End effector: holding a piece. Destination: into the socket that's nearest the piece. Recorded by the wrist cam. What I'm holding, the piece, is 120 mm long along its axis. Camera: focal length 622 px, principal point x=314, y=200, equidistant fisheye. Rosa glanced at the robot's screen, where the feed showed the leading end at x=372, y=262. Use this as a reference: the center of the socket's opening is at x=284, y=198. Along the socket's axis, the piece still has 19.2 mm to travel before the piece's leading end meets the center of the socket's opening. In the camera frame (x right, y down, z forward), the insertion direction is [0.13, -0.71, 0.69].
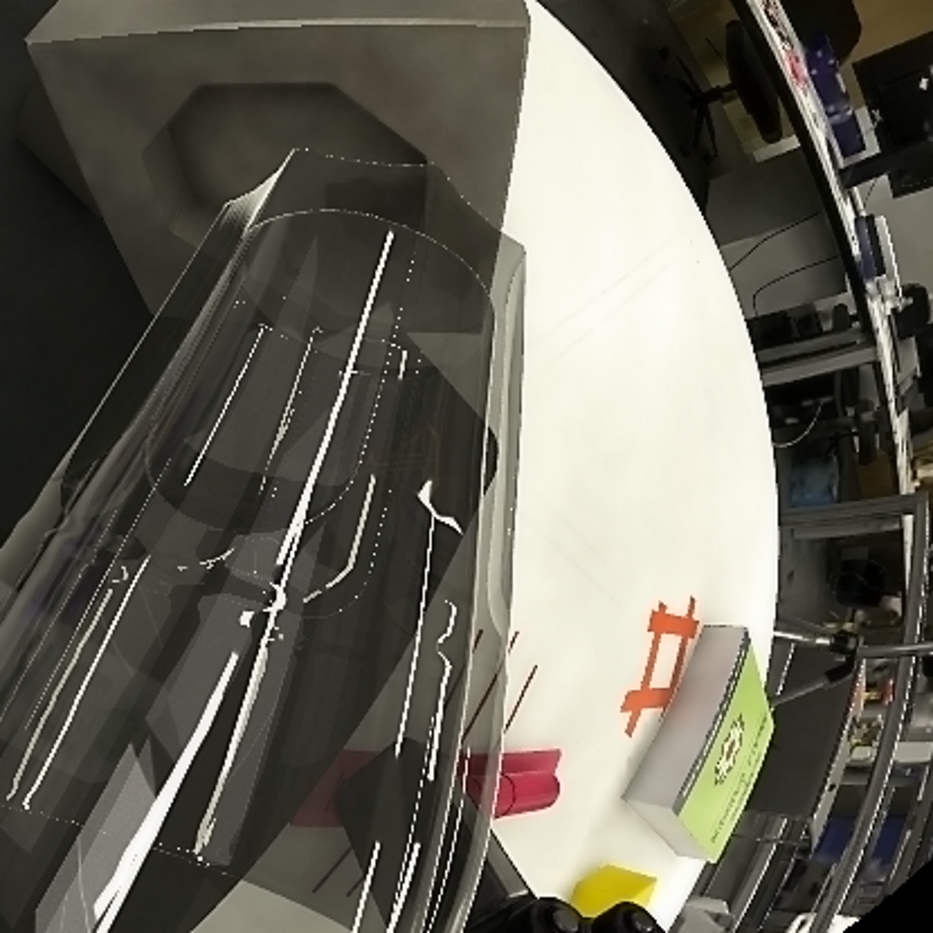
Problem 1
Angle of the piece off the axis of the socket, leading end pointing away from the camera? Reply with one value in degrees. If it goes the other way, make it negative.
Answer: -1.1
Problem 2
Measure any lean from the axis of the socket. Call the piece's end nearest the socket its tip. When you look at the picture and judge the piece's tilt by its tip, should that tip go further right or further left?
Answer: The tip should go further left.
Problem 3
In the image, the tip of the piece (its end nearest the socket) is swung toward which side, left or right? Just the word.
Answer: right
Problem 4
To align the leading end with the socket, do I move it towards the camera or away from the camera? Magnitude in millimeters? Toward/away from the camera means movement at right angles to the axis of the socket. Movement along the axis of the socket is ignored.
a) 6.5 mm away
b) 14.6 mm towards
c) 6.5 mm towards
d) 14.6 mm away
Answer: a
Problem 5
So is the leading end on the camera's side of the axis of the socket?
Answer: yes
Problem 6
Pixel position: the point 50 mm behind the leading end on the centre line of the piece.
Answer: x=291, y=510
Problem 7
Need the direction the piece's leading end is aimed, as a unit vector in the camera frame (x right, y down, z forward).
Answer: [0.29, -0.69, 0.66]
